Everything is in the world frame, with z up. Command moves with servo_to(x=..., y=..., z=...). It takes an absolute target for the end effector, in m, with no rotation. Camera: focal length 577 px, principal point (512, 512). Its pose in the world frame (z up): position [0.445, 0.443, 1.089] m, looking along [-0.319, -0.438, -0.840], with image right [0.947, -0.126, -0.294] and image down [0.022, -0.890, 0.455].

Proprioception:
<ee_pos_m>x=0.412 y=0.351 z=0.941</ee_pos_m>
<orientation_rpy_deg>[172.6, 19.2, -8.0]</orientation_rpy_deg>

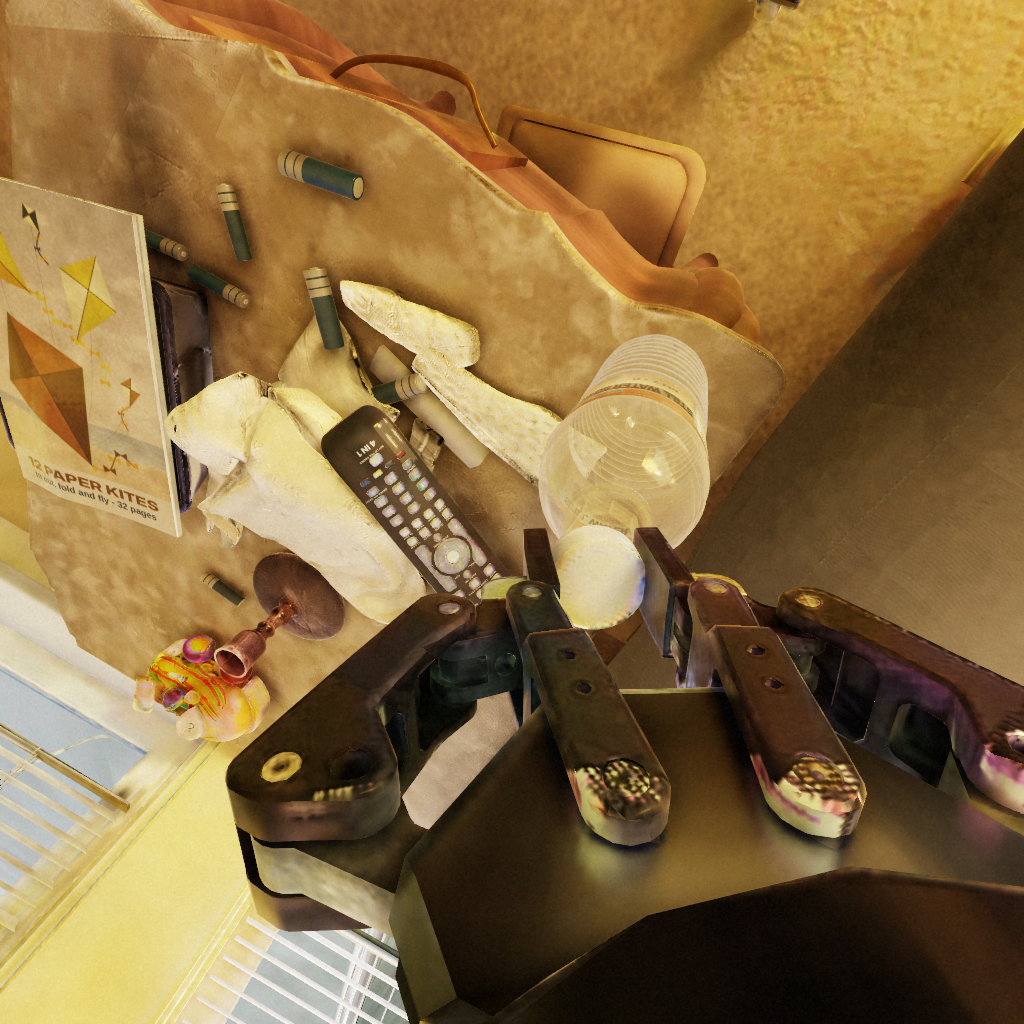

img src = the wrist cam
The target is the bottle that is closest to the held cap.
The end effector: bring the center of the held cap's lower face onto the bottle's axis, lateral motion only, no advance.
servo_to(x=0.412, y=0.351, z=0.941)
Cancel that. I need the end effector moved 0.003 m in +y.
servo_to(x=0.412, y=0.354, z=0.941)
